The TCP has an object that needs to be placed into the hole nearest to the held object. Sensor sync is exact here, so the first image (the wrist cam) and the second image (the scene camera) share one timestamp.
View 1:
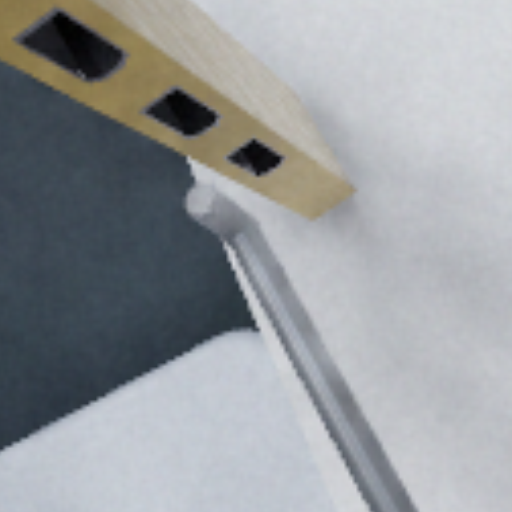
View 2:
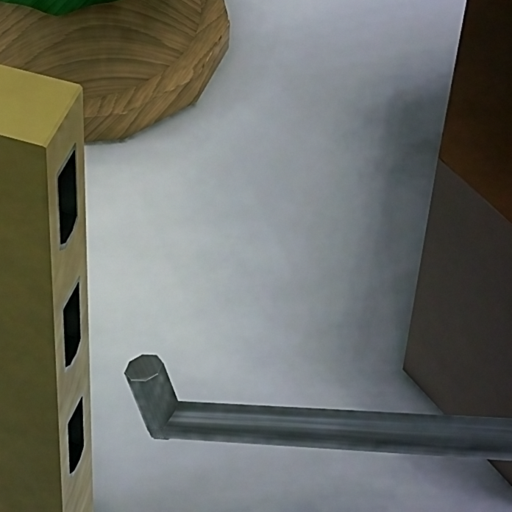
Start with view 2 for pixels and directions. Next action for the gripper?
Tilt the object's back end 13° toward the bottom of the picture and 12° away from the viewer, pivoting on its leading end. Move the object 9.1 mm toward the top of the picture and 2.4 mm toward the viewer. Then guide it straight in.

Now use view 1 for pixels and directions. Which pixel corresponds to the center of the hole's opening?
x=185, y=115

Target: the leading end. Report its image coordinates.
x=219, y=205

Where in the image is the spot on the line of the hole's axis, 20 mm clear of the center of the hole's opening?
x=236, y=199

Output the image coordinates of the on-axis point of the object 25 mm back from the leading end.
x=268, y=297

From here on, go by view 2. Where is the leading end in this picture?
x=139, y=398

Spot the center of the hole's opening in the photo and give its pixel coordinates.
x=72, y=327

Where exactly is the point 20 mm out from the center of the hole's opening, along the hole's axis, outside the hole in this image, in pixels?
x=172, y=357

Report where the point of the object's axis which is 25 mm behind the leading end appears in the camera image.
x=265, y=405

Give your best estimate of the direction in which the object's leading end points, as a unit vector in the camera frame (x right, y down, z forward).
[-0.88, 0.00, 0.47]

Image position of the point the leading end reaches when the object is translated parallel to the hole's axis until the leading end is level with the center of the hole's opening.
x=61, y=375

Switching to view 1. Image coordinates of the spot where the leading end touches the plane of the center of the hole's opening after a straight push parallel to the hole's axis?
x=181, y=142

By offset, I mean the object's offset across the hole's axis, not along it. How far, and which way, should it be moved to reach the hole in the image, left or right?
3.5 mm right
